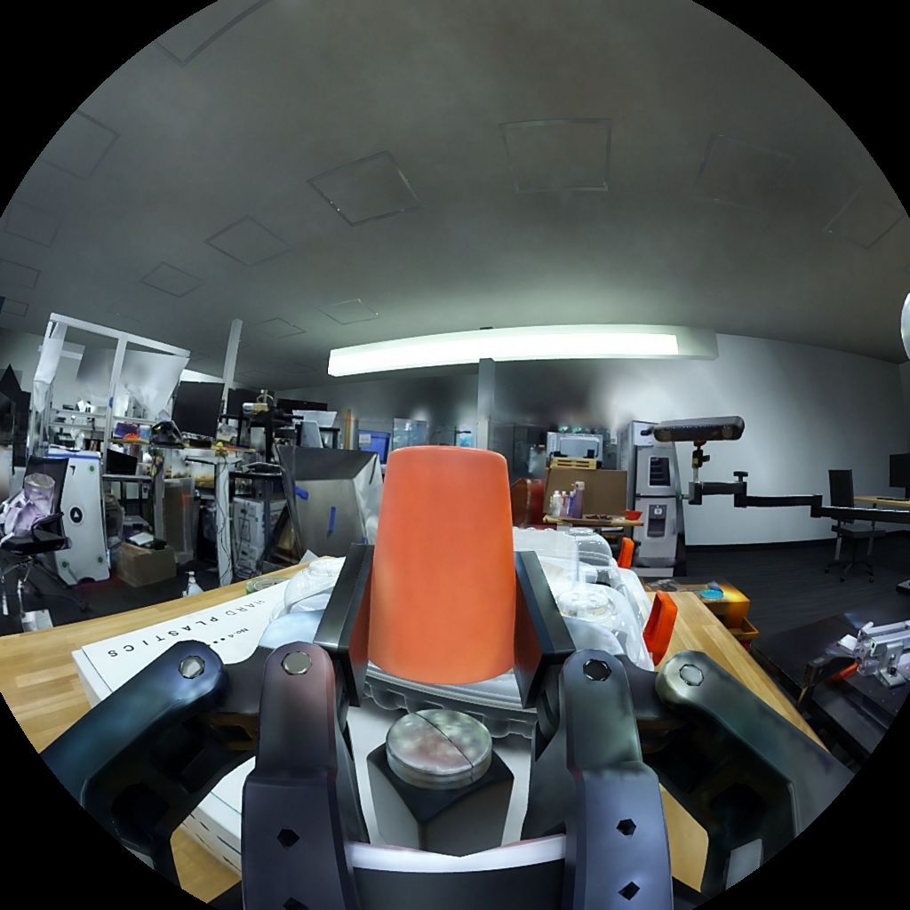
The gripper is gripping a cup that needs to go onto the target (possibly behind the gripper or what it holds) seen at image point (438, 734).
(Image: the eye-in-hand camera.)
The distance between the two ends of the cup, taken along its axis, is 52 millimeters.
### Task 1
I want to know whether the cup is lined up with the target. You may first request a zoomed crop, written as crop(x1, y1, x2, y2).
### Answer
crop(210, 400, 710, 900)
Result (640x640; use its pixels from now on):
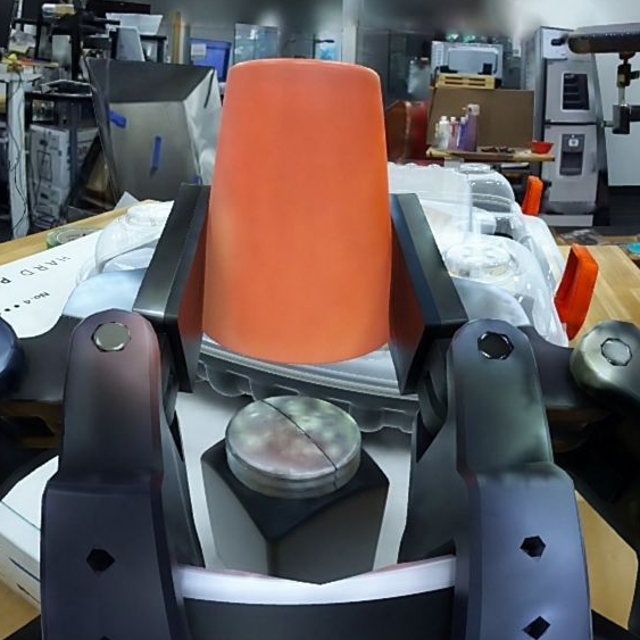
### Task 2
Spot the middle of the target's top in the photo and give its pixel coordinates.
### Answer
(293, 427)
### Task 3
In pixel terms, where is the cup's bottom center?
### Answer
(295, 321)
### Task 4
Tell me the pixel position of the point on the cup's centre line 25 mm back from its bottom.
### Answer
(299, 206)
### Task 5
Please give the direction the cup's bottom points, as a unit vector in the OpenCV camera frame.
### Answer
[-0.03, 0.99, -0.14]
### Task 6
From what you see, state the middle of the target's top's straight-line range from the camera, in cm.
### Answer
11.2 cm
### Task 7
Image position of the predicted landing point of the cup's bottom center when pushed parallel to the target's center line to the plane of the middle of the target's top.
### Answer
(293, 416)
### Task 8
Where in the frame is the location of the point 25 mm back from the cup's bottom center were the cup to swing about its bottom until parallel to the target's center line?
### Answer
(298, 209)
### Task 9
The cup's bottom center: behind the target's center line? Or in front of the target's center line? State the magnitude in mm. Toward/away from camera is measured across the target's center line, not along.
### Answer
3.9 mm behind
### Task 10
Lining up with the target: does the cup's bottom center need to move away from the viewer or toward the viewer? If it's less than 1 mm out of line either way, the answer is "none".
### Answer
toward
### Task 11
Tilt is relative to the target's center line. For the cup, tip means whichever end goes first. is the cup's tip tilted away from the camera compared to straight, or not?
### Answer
no
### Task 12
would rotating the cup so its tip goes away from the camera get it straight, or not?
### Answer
yes
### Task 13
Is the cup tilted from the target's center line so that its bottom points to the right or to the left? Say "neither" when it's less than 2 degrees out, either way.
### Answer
neither
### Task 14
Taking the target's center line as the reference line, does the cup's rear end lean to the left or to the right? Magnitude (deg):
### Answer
0 degrees
